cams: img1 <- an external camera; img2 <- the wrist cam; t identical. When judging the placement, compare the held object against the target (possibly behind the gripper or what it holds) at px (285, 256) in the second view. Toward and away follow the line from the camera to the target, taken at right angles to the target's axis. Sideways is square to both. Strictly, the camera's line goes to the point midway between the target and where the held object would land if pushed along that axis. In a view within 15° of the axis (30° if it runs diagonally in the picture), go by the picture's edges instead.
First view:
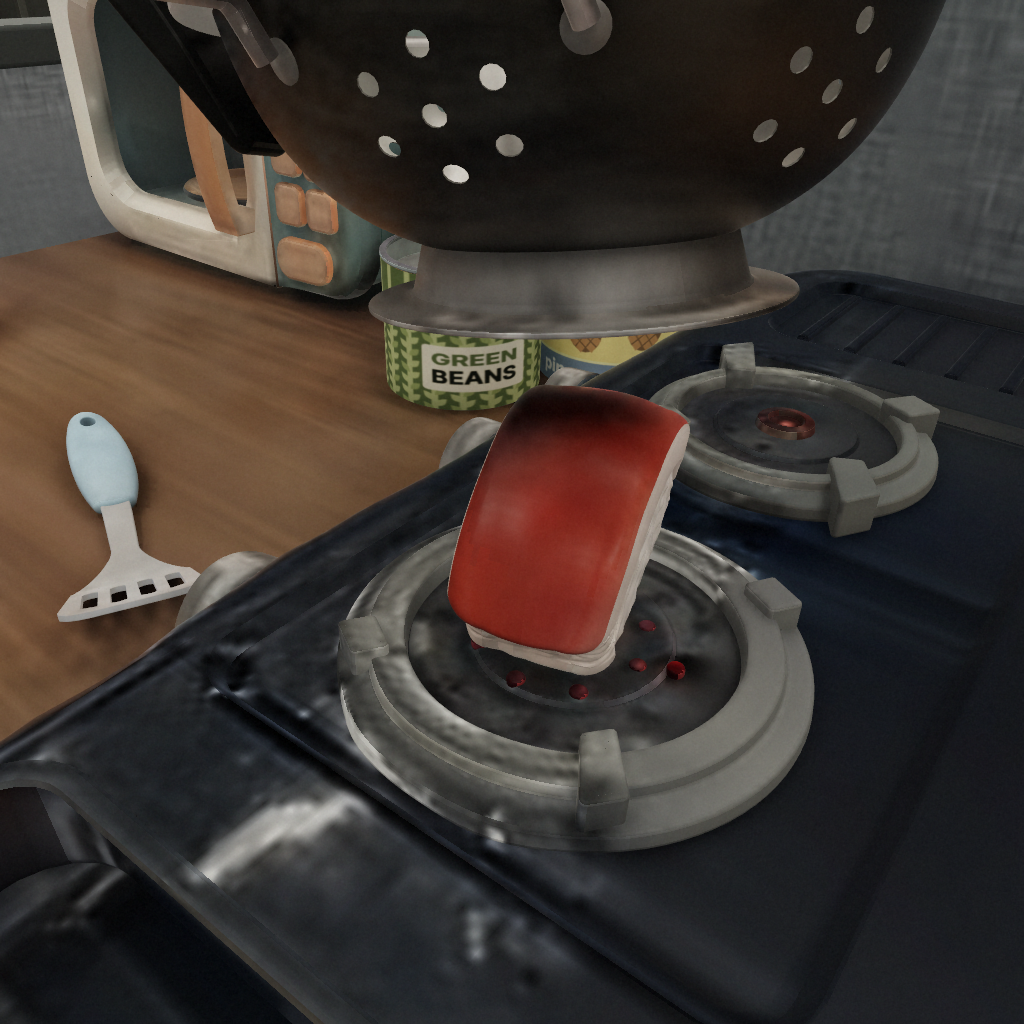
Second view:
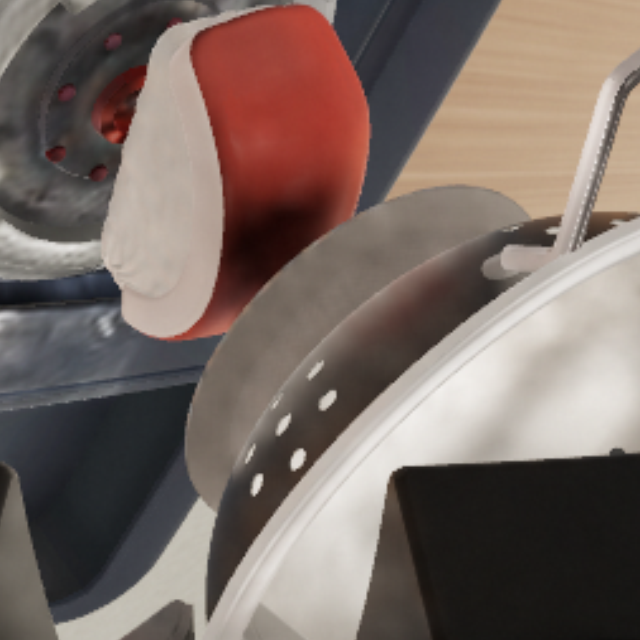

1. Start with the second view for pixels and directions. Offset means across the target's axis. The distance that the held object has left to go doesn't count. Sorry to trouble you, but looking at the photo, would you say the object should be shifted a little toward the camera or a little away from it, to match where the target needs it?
toward
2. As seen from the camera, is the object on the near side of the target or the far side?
far
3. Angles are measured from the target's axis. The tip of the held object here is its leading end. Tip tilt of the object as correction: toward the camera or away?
As correction, the tip should be tilted 11° toward the camera.
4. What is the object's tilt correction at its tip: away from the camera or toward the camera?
The tip needs 11° toward the camera.
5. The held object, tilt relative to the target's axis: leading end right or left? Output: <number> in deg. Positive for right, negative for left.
0
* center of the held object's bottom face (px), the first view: [579, 296]
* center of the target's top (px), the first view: [573, 413]
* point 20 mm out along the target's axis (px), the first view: [580, 292]
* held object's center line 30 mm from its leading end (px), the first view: [573, 64]
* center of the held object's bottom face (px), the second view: [374, 366]
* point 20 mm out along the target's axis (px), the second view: [373, 346]
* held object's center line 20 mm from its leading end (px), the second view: [461, 455]
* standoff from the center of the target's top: 20.8 mm
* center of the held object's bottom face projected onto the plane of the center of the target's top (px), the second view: [284, 273]
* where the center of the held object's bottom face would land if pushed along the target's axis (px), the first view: [571, 424]
